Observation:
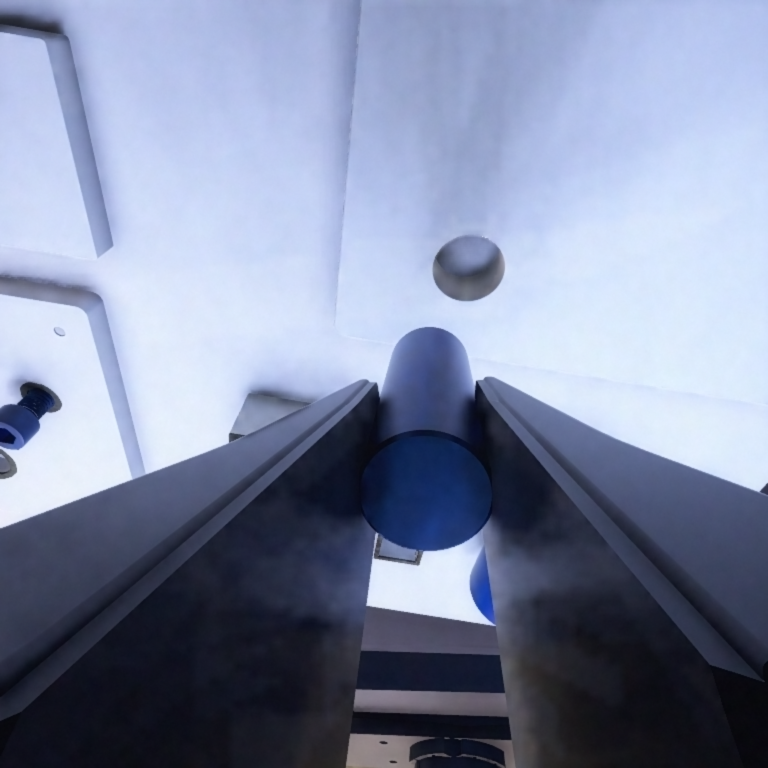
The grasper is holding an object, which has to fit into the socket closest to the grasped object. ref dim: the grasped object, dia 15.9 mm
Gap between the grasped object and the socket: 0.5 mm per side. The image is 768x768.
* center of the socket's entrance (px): [468, 269]
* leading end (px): [429, 364]
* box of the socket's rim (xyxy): [432, 235, 504, 300]
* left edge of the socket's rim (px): [432, 271]
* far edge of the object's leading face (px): [430, 400]
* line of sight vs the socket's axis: 26°
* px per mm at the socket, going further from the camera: 3.8
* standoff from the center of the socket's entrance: 29.6 mm
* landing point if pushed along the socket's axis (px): [431, 294]
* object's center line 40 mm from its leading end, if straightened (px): [423, 528]
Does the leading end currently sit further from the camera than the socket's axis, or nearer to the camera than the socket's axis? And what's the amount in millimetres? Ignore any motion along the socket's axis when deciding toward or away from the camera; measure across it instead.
further, 6.4 mm
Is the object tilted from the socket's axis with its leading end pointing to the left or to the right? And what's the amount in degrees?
left, 1°
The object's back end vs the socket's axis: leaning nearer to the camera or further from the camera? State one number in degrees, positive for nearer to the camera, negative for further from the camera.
+18
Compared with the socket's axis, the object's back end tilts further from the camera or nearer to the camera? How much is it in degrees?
nearer, 18°
